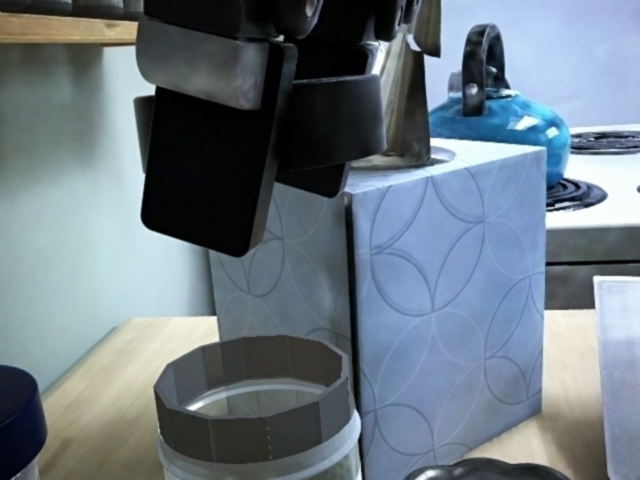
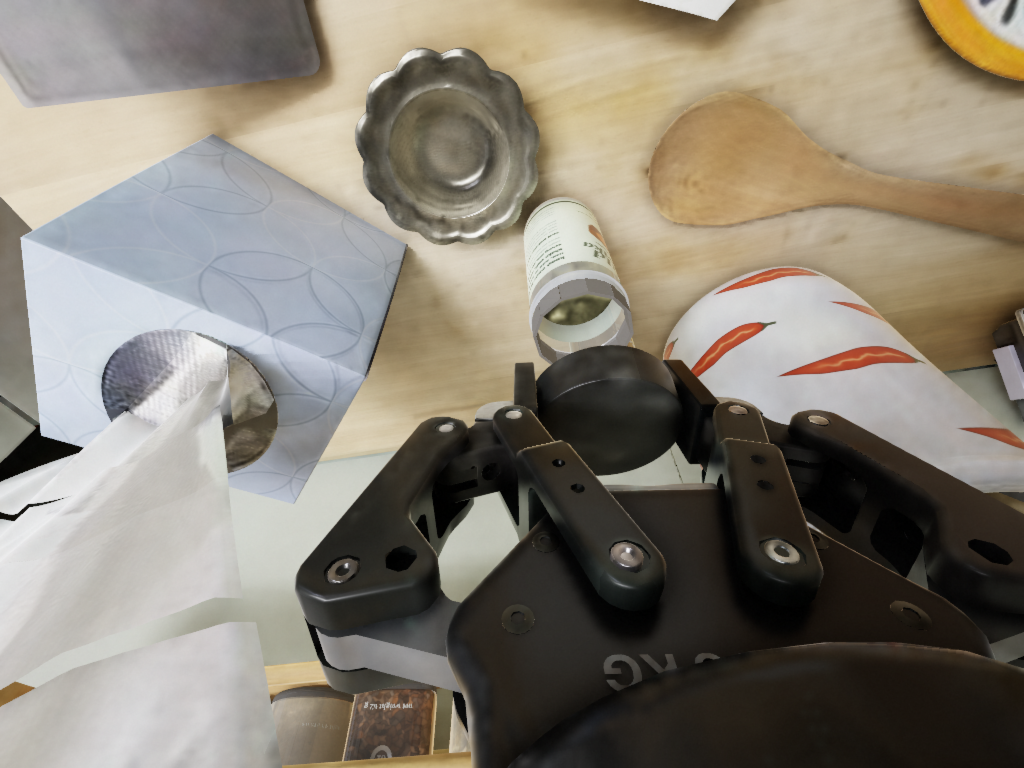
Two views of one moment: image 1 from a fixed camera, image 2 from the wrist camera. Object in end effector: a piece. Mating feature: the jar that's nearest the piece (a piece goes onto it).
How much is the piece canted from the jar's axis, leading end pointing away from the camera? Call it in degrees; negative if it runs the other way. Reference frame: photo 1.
-1
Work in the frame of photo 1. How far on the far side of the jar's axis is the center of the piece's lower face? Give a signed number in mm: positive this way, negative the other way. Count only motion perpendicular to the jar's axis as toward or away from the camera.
-1.7
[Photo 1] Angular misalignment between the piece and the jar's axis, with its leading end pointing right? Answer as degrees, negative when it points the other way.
+1
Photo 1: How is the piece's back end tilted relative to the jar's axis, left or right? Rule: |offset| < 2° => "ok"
ok
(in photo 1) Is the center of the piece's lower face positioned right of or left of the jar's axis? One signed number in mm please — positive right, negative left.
+7.4
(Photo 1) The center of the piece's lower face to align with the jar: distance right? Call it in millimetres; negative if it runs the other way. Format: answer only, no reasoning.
-7.4
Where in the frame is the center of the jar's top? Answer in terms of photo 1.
[253, 370]
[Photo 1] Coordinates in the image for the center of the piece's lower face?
[265, 158]
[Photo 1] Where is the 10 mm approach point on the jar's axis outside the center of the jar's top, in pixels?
[248, 330]
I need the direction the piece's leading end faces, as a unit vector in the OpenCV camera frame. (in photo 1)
[0.09, 0.97, 0.23]
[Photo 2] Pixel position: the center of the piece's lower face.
[600, 400]
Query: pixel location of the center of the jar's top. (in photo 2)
[583, 335]
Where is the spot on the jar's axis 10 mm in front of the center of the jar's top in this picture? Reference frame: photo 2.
[586, 348]
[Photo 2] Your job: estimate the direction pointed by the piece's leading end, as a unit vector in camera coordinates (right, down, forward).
[-0.01, -0.70, 0.72]
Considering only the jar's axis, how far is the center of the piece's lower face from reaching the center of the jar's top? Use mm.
49.0 mm
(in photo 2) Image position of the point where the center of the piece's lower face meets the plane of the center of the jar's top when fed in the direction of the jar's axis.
[581, 321]
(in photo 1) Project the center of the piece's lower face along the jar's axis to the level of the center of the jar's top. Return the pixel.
[285, 369]
